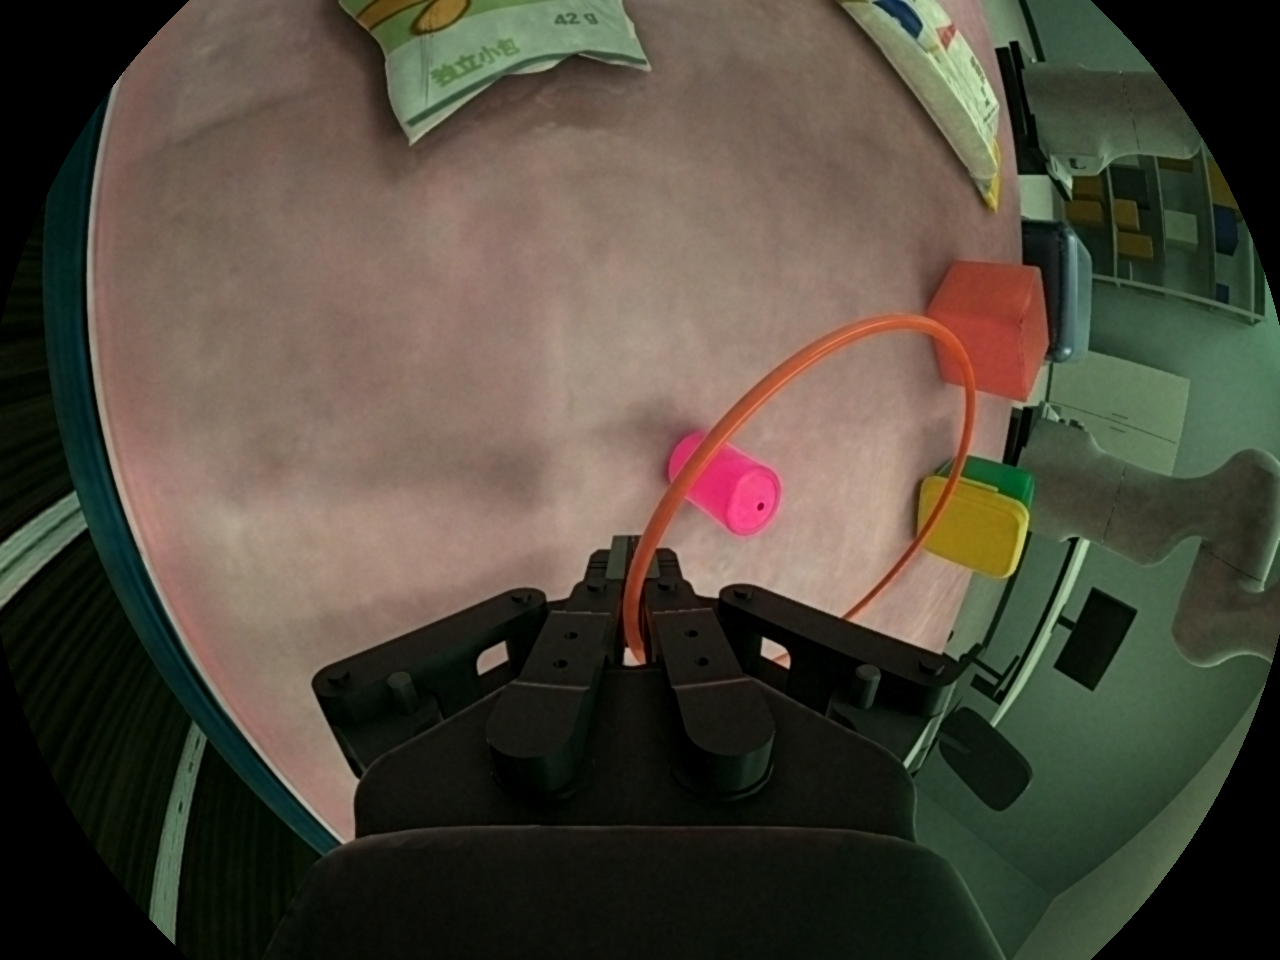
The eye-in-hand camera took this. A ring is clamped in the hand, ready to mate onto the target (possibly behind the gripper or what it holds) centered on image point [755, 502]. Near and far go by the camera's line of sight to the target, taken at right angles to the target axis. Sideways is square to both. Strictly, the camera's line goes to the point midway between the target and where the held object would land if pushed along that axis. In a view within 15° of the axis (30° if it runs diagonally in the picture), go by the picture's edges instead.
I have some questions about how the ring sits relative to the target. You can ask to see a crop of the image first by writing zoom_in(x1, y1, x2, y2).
zoom_in(590, 180, 1230, 820)
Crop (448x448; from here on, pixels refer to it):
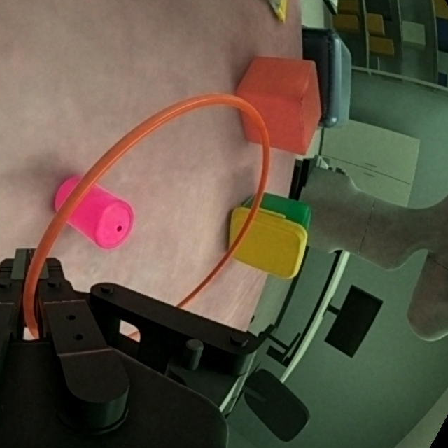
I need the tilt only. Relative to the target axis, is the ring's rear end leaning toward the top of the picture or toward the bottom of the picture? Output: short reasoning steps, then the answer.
Leading end at (170, 248)
10 mm back along its center line: (184, 262)
If it were straight, that would be at (186, 257)
The difference has a component of 5.4 px toward the bottom of the picture
At about 2.27 px/mm, that's 5.4 / 2.27 = 2.4 mm
Its rear end leans asin(2.4 / 10) = 14° that way, so its leading end points toward the top of the picture
Answer: Down
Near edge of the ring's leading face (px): (64, 194)
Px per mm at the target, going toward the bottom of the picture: 1.9
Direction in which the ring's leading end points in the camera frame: [-0.39, -0.55, 0.74]
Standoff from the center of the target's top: 35.9 mm
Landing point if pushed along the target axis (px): (120, 221)
